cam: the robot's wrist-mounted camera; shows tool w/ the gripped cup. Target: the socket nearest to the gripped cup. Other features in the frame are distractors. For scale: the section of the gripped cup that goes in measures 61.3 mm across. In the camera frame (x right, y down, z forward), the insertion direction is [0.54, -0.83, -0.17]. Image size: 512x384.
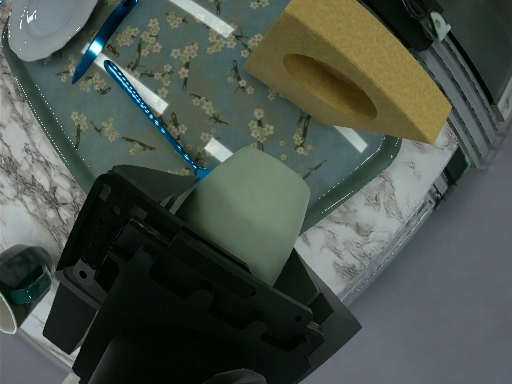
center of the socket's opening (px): [328, 88]
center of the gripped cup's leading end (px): [275, 171]
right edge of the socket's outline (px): [373, 119]
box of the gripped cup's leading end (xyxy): [241, 145, 311, 194]
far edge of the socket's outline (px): [321, 100]
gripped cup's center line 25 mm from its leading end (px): [252, 205]
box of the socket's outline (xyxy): [282, 53, 376, 120]
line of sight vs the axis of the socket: 72°
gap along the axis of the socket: 57.5 mm
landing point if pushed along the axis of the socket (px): [326, 92]
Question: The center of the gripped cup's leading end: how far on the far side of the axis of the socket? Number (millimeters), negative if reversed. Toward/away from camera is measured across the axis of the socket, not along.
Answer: 9.8
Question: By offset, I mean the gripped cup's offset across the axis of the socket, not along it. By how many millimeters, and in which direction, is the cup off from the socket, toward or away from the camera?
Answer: 9.8 mm away from the camera
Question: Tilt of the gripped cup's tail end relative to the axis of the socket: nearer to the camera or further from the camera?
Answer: nearer
